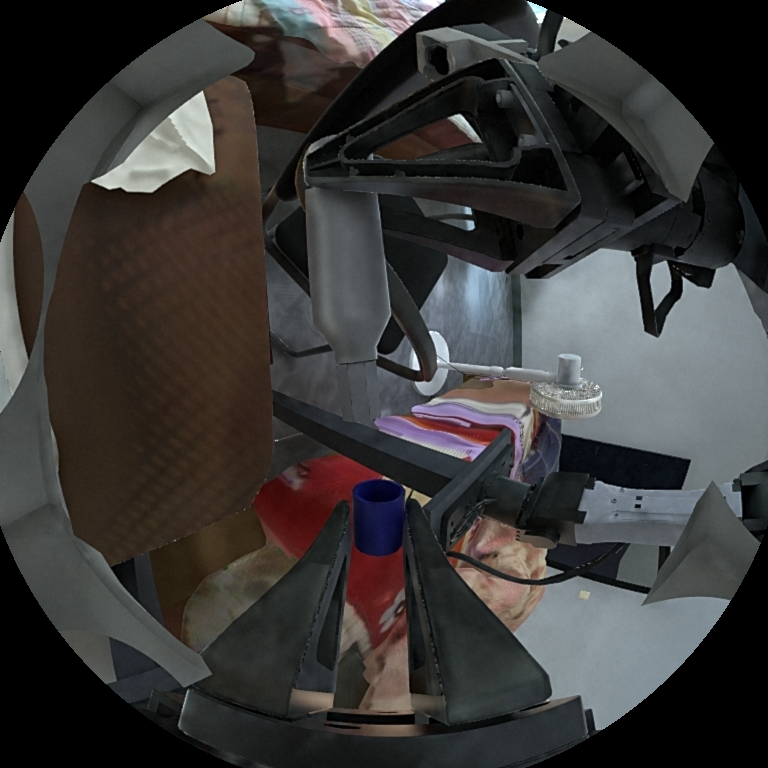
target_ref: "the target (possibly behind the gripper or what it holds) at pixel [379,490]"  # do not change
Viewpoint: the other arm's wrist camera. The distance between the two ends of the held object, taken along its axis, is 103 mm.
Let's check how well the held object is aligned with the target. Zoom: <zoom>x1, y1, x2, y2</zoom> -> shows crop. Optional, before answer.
<zoom>220, 240, 500, 520</zoom>
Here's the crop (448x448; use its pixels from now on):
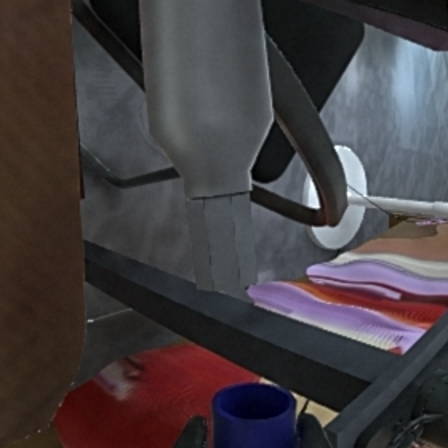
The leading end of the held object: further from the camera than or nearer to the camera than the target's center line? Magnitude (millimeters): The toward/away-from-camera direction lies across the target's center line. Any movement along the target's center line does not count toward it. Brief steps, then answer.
Leading end at (227, 282), target at (254, 401)
Gap along the axis ≈ 23.5 mm
Pushed straight in, it lands at (227, 383)
Its miss has a component of 17.6 px further from the camera
Scale that way ≈ 2.09 px/mm
Offset = 17.6 / 2.09 = 8.4 mm
Final answer: Further, 8.4 mm
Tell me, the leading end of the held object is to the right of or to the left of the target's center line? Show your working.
Leading end at (227, 282), target at (254, 401)
Gap along the axis ≈ 23.5 mm
Pushed straight in, it lands at (227, 383)
Its miss has a component of 27.0 px to the left
Scale that way ≈ 4.62 px/mm
Offset = 27.0 / 4.62 = 5.8 mm
Final answer: Left
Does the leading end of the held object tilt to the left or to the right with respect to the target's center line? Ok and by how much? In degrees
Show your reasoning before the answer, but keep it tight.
Leading end at (227, 282)
50 mm back along its center line: (202, 46)
If it were straight, that would be at (231, 45)
The difference has a component of 29.0 px to the left
At about 4.78 px/mm, that's 29.0 / 4.78 = 6.1 mm
Its tail end leans asin(6.1 / 50) = 7° that way, so its leading end points to the right
Final answer: Right, 7°
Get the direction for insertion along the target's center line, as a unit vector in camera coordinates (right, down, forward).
[-0.02, 0.99, 0.12]
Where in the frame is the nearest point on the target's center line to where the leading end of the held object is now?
(256, 293)
